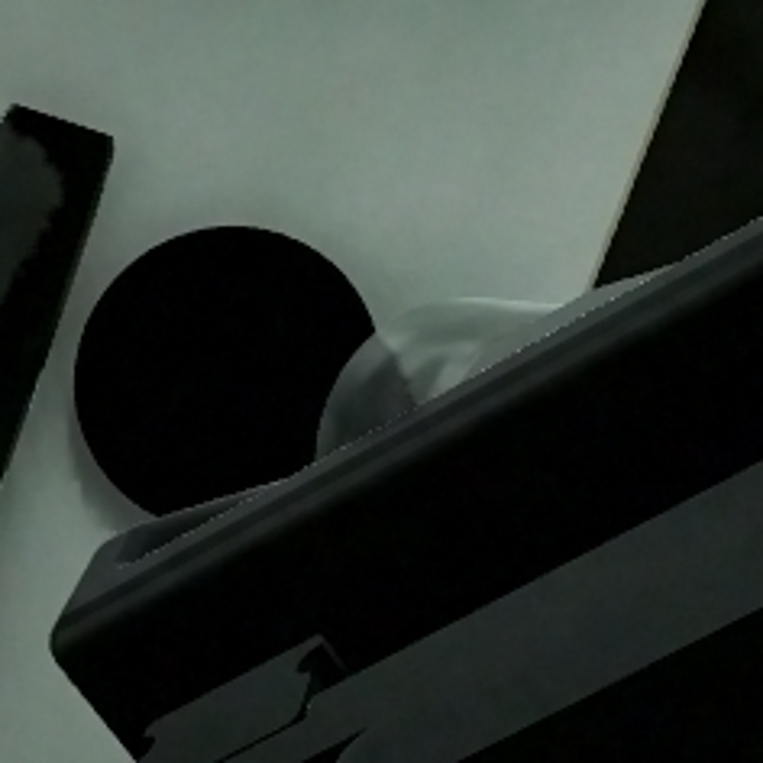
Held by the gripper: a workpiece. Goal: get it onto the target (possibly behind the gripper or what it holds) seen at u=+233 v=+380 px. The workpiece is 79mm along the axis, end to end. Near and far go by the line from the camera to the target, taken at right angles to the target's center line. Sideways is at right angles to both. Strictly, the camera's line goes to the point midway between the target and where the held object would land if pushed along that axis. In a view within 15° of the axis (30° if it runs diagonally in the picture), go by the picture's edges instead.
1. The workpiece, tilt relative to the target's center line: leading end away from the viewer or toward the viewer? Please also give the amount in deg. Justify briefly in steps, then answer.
Leading end at (466, 455)
10 mm back along its center line: (507, 465)
If it were straight, that would be at (499, 472)
The difference has a component of 4.1 px away from the viewer
At about 9.56 px/mm, that's 4.1 / 9.56 = 0.4 mm
Its back end leans asin(0.4 / 10) = 2° that way, so its leading end points toward the viewer
Answer: toward, 2°

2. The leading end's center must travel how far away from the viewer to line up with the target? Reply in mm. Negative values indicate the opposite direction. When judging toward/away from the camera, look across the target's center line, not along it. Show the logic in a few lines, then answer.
Leading end at (466, 455), target at (233, 380)
Gap along the axis ≈ 20.5 mm
Pushed straight on, it lands at (407, 425)
Its miss has a component of 173.9 px away from the viewer
Scale that way ≈ 8.9 px/mm
Offset = 173.9 / 8.9 = 19.5 mm
Answer: -19.5

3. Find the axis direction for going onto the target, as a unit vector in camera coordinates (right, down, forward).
[-0.41, -0.09, 0.91]

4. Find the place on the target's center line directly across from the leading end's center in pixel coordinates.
(279, 406)
